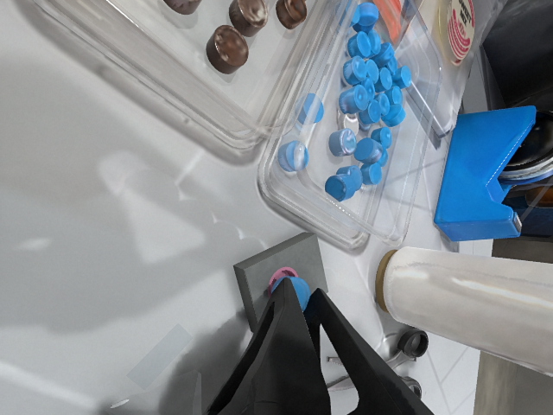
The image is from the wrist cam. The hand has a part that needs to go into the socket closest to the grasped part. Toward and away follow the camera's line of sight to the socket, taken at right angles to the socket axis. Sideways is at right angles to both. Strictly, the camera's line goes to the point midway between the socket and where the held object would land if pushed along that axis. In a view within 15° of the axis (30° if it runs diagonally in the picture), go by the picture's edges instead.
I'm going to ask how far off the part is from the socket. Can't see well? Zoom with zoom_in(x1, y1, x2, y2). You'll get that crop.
zoom_in(230, 240, 330, 340)
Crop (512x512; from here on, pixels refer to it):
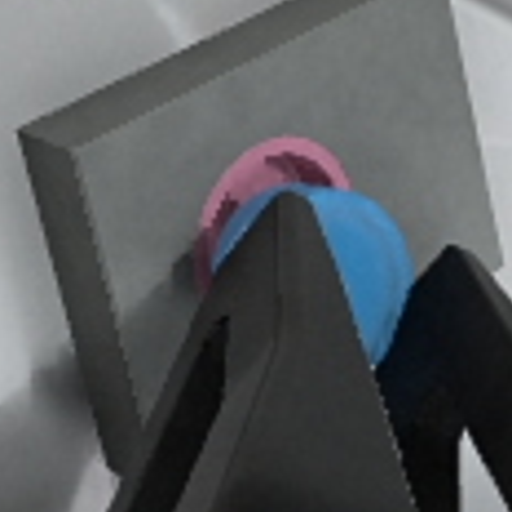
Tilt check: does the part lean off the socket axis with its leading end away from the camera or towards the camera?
away
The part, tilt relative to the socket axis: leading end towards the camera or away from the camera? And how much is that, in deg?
16.1 degrees away
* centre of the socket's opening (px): [278, 240]
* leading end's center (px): [287, 270]
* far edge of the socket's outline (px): [336, 265]
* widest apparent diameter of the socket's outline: 182 px
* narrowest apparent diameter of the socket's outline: 130 px
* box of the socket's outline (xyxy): [207, 152, 342, 329]
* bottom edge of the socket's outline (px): [246, 327]
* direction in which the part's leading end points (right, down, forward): [-0.39, 0.16, 0.91]
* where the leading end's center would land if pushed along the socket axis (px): [271, 263]
